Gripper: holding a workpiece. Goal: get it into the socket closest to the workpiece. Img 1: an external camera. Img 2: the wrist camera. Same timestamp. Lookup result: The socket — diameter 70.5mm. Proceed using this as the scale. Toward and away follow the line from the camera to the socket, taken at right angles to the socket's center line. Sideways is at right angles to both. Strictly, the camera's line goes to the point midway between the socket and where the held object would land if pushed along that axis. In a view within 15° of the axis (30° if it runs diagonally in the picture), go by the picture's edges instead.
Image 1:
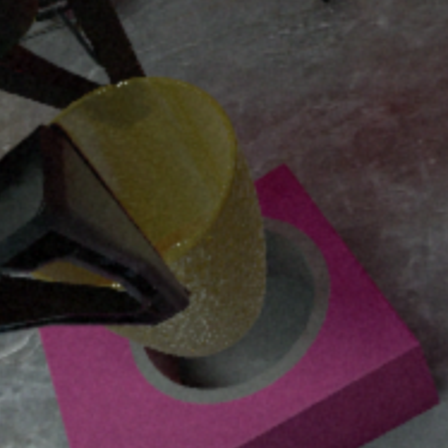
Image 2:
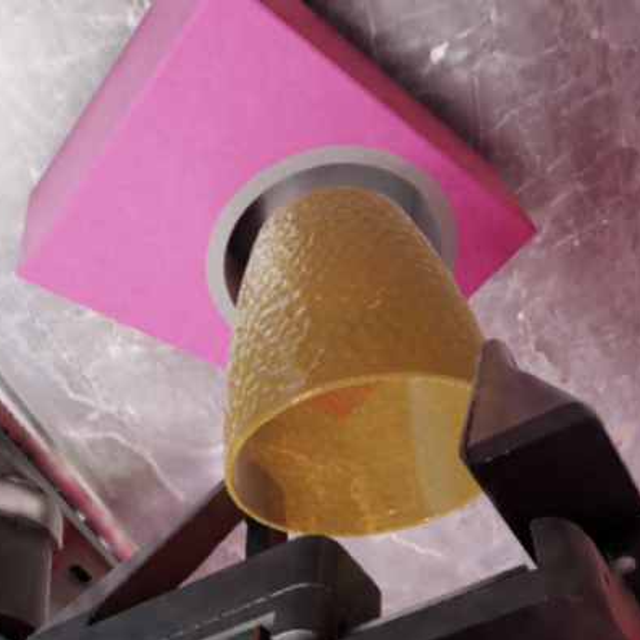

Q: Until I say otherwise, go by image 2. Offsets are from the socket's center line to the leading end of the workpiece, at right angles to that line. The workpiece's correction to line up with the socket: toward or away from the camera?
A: Away

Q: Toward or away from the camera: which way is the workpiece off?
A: Toward the camera

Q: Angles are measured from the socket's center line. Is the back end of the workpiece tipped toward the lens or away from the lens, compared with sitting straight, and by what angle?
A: Away from the lens, 6°

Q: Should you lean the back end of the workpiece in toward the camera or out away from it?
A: toward

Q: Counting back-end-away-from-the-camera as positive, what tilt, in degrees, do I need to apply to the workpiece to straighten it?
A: -6 degrees

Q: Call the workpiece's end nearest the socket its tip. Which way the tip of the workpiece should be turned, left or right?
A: It should be turned to the left.

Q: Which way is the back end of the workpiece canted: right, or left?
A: It's canted left.
